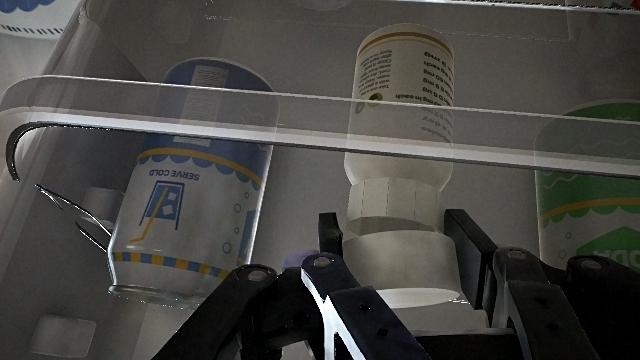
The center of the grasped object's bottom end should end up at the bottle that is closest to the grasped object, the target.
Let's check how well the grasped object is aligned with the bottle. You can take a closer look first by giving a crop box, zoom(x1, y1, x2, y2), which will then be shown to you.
zoom(290, 150, 500, 360)
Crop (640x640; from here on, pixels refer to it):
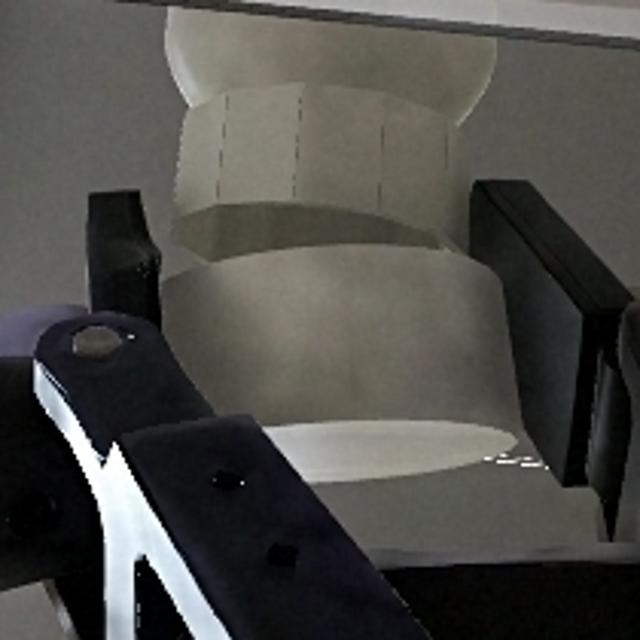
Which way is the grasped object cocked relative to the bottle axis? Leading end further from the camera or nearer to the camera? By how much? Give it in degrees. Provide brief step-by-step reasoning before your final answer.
If it were straight, the grasped object would be seen about 76° from end-on
It's seen about 74° from end-on
Its tail end leans 76 - 74 = 2° nearer to the camera, so its leading end points further from the camera
=> further, 2°
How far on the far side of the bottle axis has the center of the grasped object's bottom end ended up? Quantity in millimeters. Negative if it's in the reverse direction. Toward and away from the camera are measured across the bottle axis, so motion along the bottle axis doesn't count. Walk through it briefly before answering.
Leading end at (314, 300), bottle at (313, 250)
Gap along the axis ≈ 7.9 mm
Pushed straight on, it lands at (319, 239)
Its miss has a component of 12.1 px nearer to the camera
Scale that way ≈ 2.23 px/mm
Offset = 12.1 / 2.23 = 5.4 mm
=> -5.4
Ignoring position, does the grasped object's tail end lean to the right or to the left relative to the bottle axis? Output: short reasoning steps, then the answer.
Leading end at (314, 300)
10 mm back along its center line: (323, 382)
If it were straight, that would be at (308, 382)
The difference has a component of 14.6 px to the right
At about 8.5 px/mm, that's 14.6 / 8.5 = 1.7 mm
Its tail end leans asin(1.7 / 10) = 10° that way, so its leading end points to the left
=> right
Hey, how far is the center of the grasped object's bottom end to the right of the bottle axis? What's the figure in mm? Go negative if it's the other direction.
0.7
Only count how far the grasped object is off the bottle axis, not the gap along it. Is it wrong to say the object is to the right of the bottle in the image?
No
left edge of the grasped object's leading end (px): (135, 312)
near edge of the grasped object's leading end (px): (318, 244)
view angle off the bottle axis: 74°
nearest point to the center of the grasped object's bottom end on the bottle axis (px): (308, 310)
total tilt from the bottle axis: 10°
